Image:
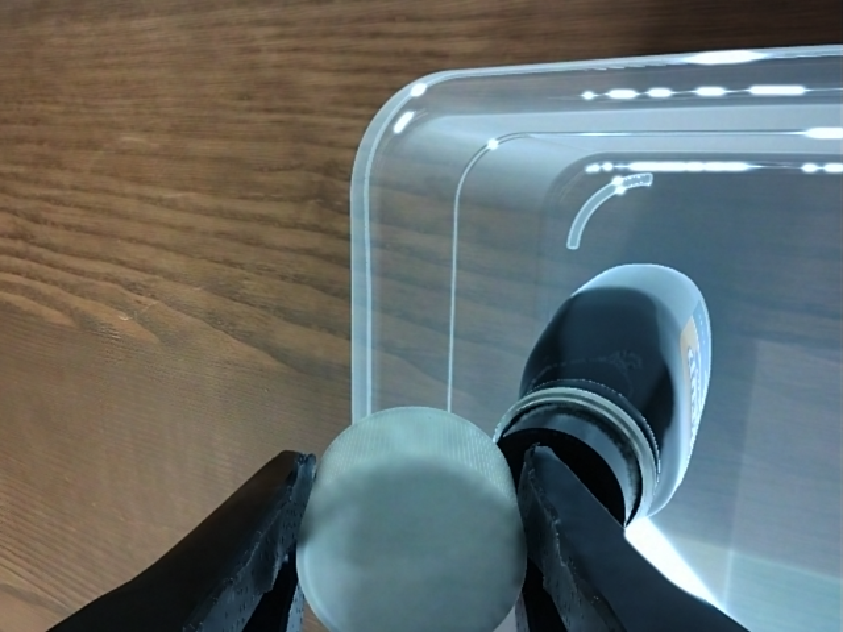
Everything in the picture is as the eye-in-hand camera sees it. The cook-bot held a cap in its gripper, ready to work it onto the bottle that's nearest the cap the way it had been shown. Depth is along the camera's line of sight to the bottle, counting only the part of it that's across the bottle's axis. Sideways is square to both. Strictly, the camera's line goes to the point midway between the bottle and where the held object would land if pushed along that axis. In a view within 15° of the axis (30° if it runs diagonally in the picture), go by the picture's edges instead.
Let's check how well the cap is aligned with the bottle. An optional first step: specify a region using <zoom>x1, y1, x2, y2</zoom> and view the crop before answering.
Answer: <zoom>240, 152, 720, 632</zoom>
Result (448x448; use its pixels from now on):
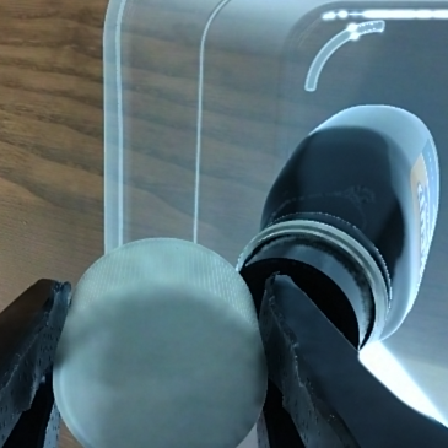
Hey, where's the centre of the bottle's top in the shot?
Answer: (286, 325)
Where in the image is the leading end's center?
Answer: (161, 326)
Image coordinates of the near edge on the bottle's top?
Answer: (329, 278)
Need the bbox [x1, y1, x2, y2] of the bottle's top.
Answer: [221, 259, 359, 391]
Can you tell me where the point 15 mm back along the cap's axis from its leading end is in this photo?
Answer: (160, 383)
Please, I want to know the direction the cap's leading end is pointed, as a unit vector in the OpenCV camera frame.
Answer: [0.00, -0.23, 0.97]
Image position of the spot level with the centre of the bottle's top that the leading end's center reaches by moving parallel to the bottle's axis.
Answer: (208, 281)
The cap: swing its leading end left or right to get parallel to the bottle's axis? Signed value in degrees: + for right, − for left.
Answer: 23
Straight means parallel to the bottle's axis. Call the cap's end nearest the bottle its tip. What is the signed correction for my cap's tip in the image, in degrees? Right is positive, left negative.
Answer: 23°
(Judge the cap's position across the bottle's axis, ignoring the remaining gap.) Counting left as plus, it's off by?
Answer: 15.0 mm
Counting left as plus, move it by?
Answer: -15.0 mm
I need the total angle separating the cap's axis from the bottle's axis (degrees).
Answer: 27°
